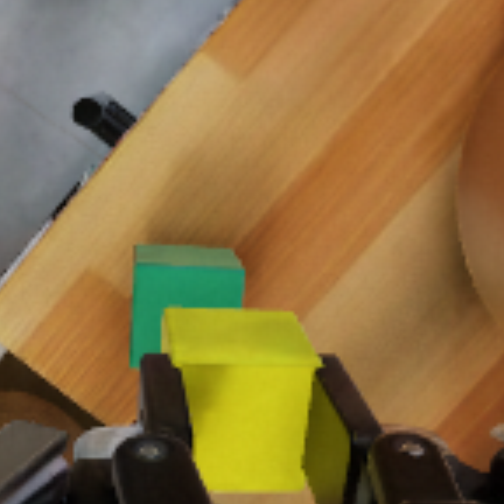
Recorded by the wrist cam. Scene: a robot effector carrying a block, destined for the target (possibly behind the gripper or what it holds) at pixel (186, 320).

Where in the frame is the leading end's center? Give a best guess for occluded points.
[223, 368]
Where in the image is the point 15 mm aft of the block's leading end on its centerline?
[232, 398]
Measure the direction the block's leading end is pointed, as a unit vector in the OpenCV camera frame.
[-0.04, -0.36, 0.93]
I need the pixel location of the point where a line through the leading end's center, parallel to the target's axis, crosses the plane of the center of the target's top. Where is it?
[209, 323]
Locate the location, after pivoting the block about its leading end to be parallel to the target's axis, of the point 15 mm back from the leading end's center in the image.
[231, 391]
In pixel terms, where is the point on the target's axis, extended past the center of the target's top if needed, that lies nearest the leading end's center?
[197, 364]
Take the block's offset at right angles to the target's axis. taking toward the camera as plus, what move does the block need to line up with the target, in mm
+2.6 mm
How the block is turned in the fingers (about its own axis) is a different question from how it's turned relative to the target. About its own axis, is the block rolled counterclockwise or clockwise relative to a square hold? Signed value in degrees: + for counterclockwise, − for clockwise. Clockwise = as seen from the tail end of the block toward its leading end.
-0.9
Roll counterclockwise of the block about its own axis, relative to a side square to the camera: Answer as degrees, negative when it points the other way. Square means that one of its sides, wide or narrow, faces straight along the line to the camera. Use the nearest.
-20.2
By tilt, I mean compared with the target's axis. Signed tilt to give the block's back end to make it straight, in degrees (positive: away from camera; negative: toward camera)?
-5.7°
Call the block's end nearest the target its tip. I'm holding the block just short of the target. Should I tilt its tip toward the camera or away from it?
Away from the camera.
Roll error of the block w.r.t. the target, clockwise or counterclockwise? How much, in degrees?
0.5° counterclockwise
